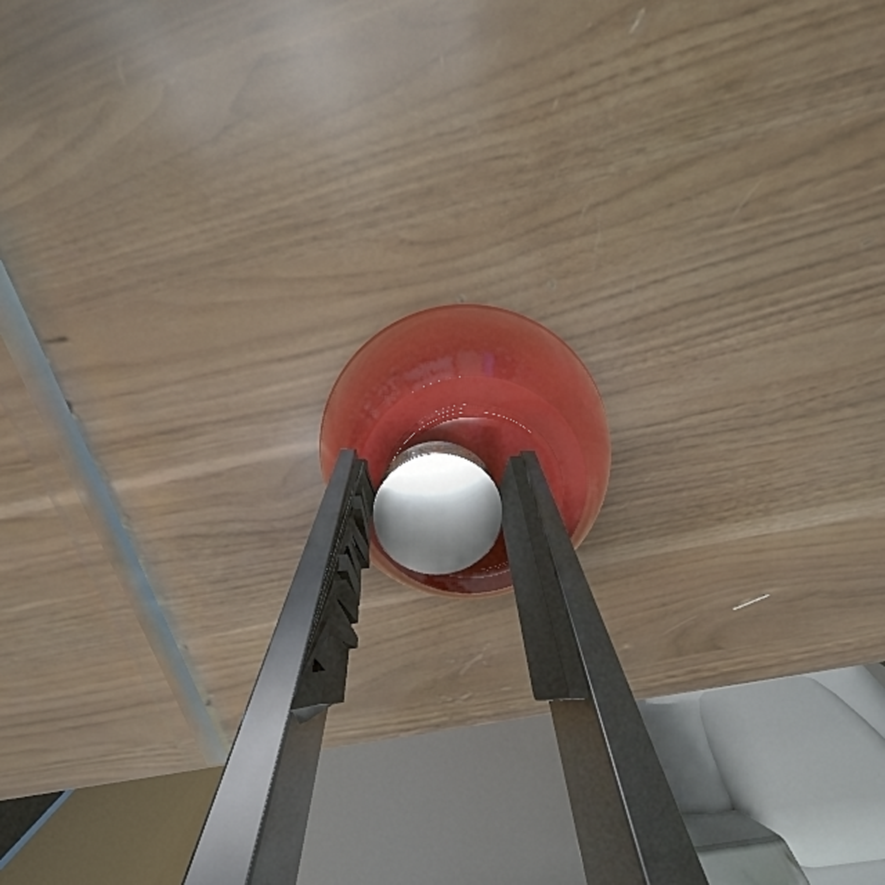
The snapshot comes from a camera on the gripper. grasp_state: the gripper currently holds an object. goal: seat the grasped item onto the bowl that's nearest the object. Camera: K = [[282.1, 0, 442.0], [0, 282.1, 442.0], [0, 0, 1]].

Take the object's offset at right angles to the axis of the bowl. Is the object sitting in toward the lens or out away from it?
in
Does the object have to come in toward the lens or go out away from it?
out
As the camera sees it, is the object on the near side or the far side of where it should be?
the near side
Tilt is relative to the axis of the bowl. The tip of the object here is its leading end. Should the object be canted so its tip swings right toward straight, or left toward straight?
Right
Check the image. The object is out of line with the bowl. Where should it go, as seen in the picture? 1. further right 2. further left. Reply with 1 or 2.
1
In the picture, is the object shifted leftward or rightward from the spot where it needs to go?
It's shifted leftward.
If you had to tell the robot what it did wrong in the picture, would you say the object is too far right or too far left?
I'd say it's too far left.
